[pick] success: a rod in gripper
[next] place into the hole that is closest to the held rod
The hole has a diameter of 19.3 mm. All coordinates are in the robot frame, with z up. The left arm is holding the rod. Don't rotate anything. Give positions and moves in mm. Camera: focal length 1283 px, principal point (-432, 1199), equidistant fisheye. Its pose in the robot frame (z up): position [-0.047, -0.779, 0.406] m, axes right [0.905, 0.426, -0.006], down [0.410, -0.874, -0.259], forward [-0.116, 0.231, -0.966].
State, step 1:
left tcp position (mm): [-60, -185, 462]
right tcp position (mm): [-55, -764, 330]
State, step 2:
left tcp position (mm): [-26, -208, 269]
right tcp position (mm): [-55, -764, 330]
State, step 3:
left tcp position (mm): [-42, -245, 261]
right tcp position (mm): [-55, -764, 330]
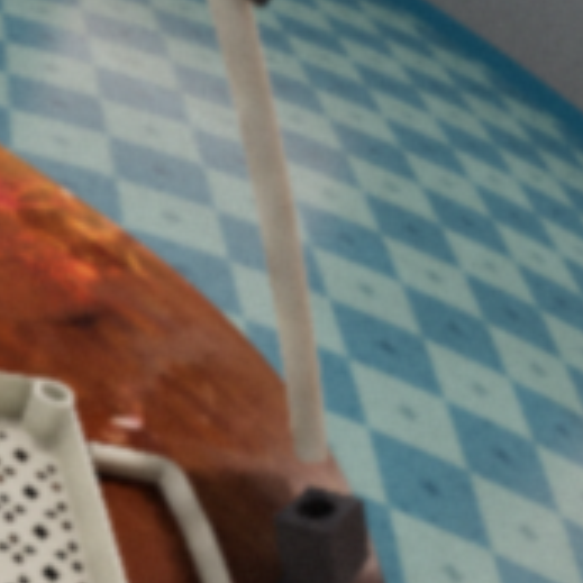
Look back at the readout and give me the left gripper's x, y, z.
[-42, -245, 261]

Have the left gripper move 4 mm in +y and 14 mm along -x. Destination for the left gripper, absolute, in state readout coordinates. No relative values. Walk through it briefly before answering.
Now at [-42, -245, 261]
Move by [-14, 4, 0]
x: -42 - 14 = -56
y: -245 + 4 = -241
z: 261 + 0 = 261
=> [-56, -241, 261]
